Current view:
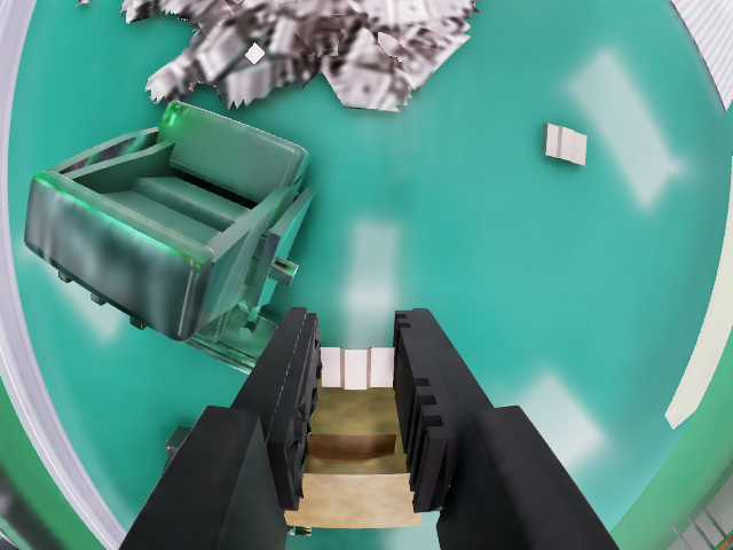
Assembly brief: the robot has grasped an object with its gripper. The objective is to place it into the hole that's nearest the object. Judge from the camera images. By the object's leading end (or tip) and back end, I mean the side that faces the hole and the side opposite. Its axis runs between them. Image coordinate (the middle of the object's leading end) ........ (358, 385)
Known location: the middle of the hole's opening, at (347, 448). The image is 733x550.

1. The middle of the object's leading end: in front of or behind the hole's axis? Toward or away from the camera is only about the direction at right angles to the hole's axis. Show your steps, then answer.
Leading end at (358, 385), hole at (347, 448)
Gap along the axis ≈ 12.2 mm
Pushed straight in, it lands at (358, 425)
Its miss has a component of 22.3 px away from the viewer
Scale that way ≈ 2.89 px/mm
Offset = 22.3 / 2.89 = 7.7 mm
Final answer: behind
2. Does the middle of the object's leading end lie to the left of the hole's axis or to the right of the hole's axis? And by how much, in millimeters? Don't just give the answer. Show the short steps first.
Leading end at (358, 385), hole at (347, 448)
Gap along the axis ≈ 12.2 mm
Pushed straight in, it lands at (358, 425)
Its miss has a component of 11.3 px to the right
Scale that way ≈ 4.32 px/mm
Offset = 11.3 / 4.32 = 2.6 mm
Final answer: 2.6 mm right
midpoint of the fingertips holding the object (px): (359, 342)
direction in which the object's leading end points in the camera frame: [-0.02, 0.96, 0.28]
